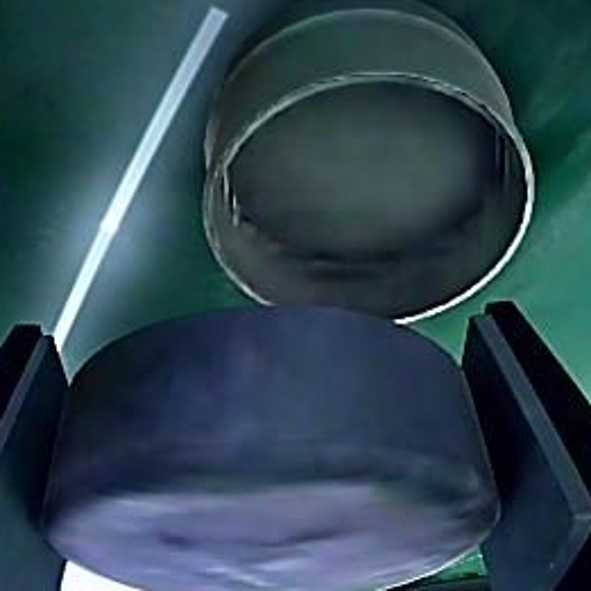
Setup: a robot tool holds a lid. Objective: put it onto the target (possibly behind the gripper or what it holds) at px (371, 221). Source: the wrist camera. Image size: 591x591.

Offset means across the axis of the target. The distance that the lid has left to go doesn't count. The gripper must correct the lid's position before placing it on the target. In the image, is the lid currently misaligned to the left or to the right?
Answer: To the left
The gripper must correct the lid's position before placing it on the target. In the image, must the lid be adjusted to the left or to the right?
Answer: To the right
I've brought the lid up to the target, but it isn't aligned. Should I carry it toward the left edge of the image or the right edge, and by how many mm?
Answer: The right edge, 17.7 mm
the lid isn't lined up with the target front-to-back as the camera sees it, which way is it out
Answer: back, away from the camera
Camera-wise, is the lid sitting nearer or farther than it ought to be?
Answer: farther
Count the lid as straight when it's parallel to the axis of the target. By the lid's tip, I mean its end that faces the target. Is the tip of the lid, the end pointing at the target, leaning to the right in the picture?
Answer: No
